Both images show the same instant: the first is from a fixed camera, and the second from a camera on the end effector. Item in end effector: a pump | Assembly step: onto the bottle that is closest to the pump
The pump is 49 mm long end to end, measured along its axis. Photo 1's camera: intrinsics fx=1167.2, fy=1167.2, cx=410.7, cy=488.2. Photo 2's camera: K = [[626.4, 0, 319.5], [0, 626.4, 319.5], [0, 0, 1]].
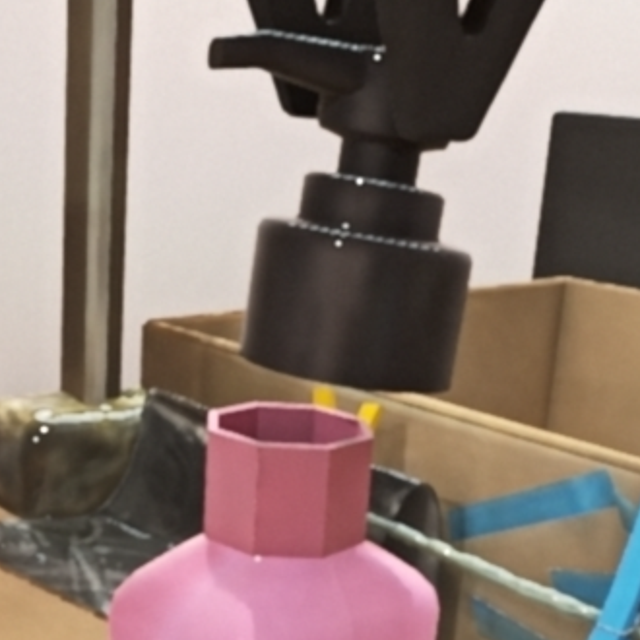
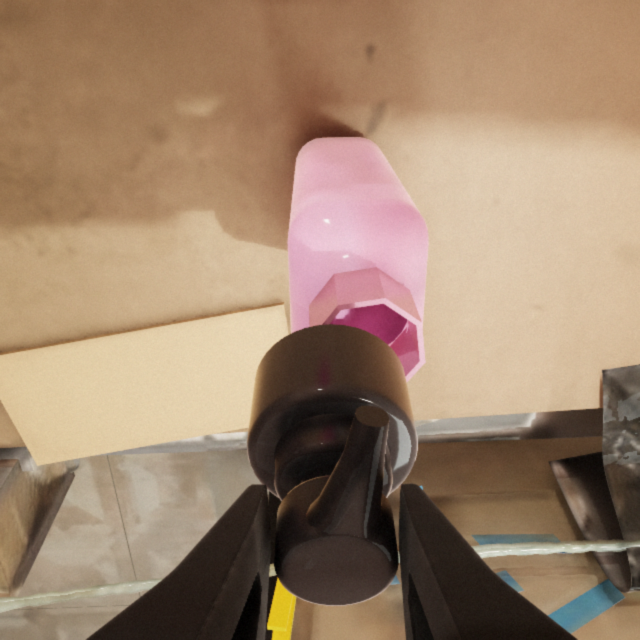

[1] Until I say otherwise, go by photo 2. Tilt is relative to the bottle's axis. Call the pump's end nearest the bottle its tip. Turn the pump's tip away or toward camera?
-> away

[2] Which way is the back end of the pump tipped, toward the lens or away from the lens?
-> Away from the lens

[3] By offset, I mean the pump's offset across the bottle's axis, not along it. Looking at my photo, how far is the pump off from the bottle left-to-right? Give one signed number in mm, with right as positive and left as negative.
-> -10.2 mm

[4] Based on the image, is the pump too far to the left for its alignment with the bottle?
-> Yes

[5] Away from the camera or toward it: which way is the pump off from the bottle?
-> away

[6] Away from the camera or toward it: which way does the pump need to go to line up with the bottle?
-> toward

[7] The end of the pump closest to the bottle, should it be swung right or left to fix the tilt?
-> It should be swung left.

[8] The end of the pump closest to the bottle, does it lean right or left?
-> It leans right.

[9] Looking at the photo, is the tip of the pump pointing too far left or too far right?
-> It's pointing too far right.
